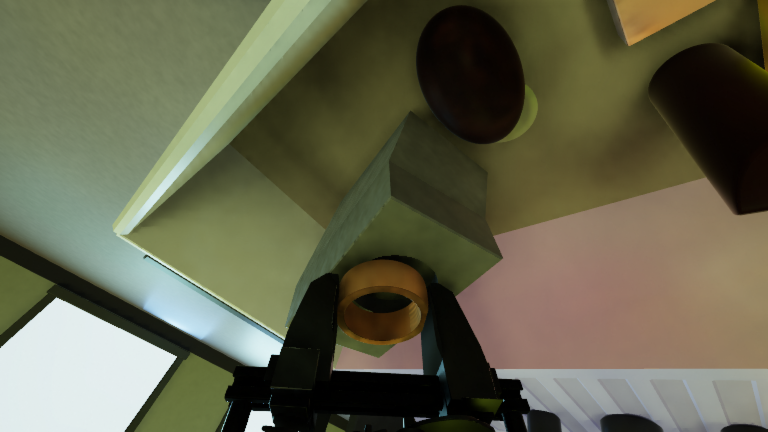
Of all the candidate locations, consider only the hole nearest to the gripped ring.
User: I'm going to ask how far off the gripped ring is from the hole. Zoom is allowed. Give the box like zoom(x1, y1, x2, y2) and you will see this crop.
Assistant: zoom(300, 180, 500, 380)
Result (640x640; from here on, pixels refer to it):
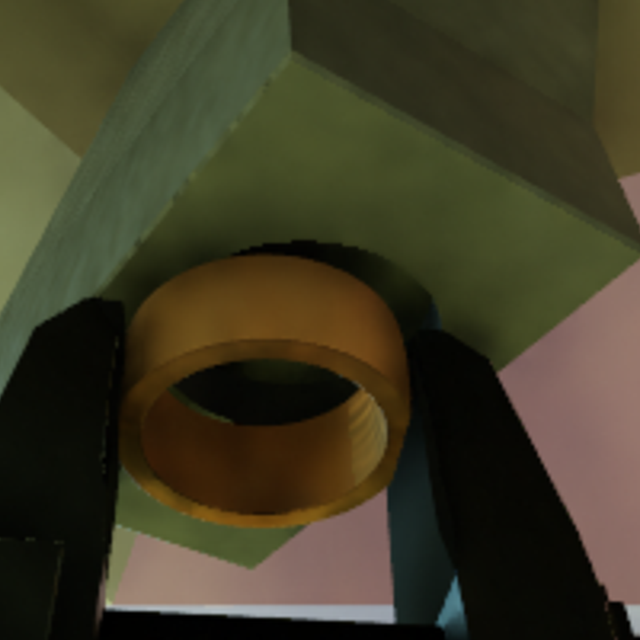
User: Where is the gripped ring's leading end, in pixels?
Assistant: (263, 354)
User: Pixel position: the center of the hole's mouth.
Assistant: (298, 344)
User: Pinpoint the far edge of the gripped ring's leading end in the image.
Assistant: (267, 441)
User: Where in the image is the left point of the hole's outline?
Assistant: (155, 348)
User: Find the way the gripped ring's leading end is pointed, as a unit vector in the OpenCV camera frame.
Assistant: [-0.01, -0.58, 0.82]
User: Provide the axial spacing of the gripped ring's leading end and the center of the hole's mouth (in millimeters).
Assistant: 1.9
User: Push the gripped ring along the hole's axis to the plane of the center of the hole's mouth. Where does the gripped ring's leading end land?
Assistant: (263, 343)
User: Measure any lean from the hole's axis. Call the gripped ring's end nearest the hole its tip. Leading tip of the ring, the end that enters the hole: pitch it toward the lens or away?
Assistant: Toward the lens
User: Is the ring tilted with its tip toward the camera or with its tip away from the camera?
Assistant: It's tilted 1.8° with its tip away from the camera.
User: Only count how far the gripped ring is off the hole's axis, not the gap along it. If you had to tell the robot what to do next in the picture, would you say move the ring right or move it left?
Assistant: I'd say move it right.
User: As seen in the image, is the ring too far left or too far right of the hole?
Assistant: Too far left
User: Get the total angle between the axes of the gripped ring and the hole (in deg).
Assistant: 1.9
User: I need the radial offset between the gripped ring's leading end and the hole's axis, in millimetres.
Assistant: 5.1
